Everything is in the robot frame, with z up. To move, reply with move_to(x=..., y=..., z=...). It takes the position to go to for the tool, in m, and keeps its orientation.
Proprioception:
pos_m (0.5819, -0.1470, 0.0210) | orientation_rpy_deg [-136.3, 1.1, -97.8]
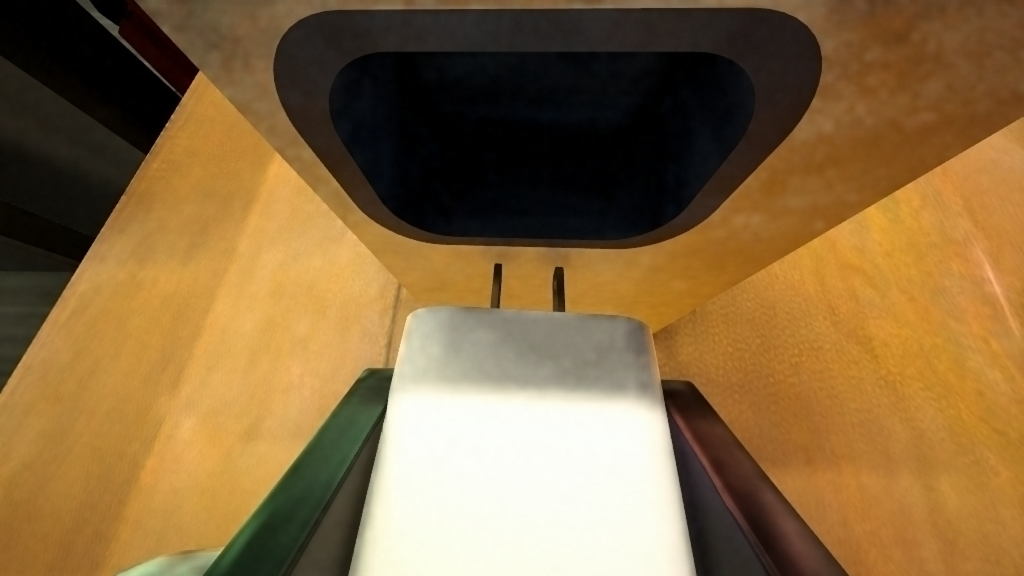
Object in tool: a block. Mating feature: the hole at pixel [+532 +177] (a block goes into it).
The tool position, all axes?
(0.5819, -0.1470, 0.0210)
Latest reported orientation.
[-136.3, 1.1, -97.8]
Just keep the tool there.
move_to(x=0.5819, y=-0.1470, z=0.0210)
